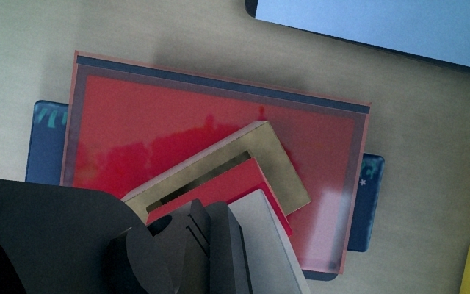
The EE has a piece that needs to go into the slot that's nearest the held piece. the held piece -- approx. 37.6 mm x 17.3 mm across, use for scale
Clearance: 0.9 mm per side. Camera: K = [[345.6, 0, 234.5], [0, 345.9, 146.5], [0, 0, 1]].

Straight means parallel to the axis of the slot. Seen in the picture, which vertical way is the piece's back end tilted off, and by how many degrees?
Down, 11.7°

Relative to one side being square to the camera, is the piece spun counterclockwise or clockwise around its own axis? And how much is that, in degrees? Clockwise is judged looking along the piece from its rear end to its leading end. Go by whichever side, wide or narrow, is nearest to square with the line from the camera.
26.5 deg counterclockwise

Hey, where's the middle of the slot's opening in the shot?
(211,202)

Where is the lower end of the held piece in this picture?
(214,206)

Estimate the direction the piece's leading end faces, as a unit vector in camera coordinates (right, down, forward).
[-0.08, -0.28, 0.96]

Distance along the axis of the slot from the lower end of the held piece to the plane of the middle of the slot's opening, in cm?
Hard to tell from nearly end-on: probably 0 to 0.8 cm. A look from the side would settle it.

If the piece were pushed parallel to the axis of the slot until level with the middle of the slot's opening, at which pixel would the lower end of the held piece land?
(213,203)

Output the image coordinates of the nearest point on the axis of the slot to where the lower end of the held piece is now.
(211,206)
